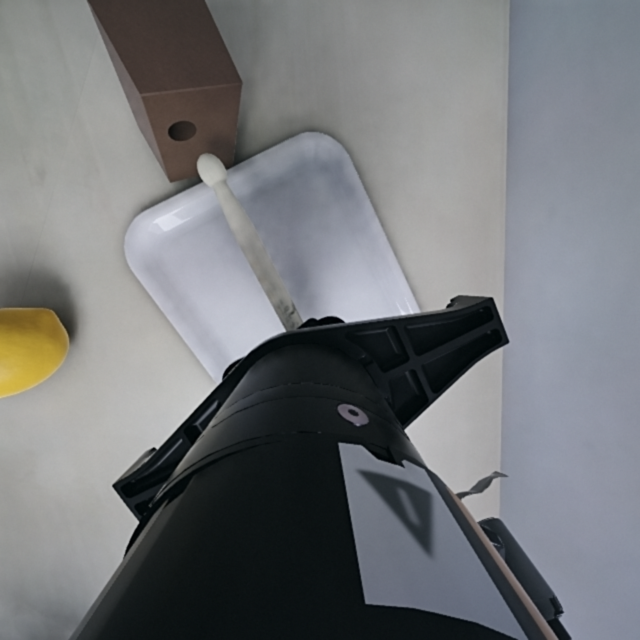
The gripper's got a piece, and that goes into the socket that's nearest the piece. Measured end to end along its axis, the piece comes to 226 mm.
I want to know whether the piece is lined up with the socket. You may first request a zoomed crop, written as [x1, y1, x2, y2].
[120, 70, 290, 240]
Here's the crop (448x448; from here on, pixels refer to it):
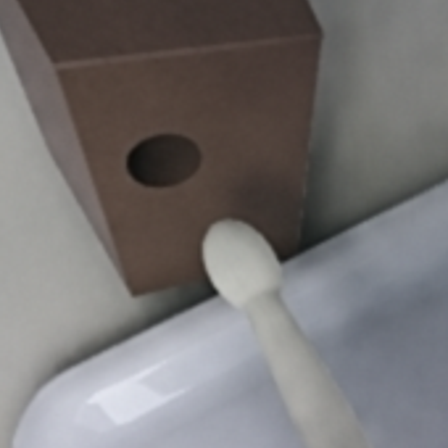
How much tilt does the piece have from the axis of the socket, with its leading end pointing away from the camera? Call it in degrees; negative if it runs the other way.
-3.7
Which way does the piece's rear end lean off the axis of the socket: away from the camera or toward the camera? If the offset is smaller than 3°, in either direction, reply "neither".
away
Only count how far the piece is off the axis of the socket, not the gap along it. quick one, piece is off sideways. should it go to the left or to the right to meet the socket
to the left
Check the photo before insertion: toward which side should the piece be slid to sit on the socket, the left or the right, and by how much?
The left, 4.4 mm
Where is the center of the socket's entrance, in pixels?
[165, 162]
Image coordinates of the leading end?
[220, 224]
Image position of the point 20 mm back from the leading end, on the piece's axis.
[269, 316]
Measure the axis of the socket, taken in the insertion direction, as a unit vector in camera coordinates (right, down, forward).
[-0.43, -0.88, -0.21]
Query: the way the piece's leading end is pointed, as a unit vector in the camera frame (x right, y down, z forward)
[-0.42, -0.86, -0.27]
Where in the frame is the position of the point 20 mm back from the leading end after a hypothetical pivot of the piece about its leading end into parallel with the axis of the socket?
[267, 314]
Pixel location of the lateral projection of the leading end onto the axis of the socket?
[202, 232]
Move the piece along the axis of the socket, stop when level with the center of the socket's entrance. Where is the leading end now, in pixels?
[183, 154]
